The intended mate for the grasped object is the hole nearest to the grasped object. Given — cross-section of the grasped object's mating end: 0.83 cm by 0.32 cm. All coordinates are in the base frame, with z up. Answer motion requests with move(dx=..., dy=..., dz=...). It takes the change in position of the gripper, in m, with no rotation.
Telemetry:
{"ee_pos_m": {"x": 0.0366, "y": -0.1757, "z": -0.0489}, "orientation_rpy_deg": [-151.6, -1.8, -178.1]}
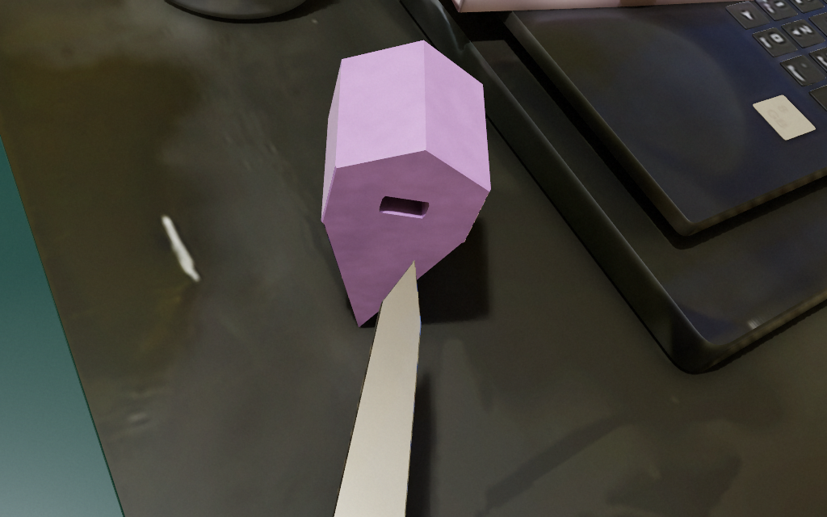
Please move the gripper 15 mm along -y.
move(dx=0.0000, dy=-0.0150, dz=0.0000)
